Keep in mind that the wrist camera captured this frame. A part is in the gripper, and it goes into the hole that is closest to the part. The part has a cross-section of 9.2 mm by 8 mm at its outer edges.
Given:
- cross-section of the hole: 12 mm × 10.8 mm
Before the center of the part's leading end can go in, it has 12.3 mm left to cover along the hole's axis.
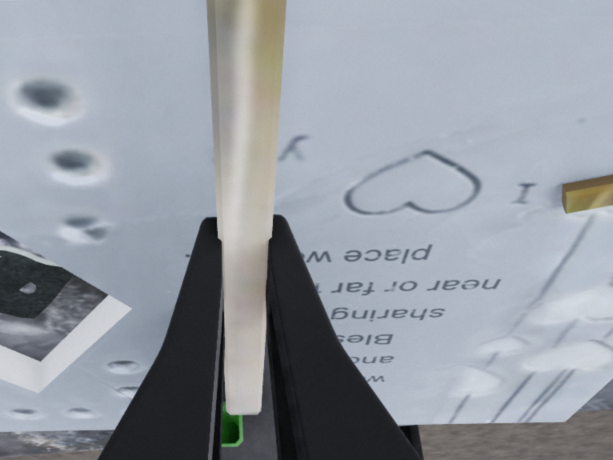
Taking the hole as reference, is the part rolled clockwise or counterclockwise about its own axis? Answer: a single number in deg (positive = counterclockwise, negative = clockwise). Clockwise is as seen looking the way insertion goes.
-1

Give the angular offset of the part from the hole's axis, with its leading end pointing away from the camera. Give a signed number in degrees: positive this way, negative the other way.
-1

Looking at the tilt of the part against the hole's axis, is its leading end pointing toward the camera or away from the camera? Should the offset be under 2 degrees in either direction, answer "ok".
ok

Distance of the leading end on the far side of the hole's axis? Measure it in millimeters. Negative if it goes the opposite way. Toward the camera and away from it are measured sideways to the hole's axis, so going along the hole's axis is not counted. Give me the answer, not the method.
+2.4

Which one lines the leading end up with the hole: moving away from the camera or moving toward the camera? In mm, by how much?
Toward, 2.4 mm

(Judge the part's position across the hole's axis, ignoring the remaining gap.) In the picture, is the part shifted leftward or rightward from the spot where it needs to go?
It's shifted rightward.
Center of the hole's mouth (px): (217, 424)
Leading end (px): (243, 400)
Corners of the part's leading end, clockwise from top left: (226, 385), (260, 385), (261, 414), (226, 414)
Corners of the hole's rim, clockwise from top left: (196, 405), (238, 404), (239, 443), (195, 444)
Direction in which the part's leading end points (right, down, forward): [0.03, 0.58, 0.81]
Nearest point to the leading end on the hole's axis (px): (216, 409)
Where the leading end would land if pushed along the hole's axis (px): (243, 415)
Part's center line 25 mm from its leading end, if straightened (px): (244, 364)
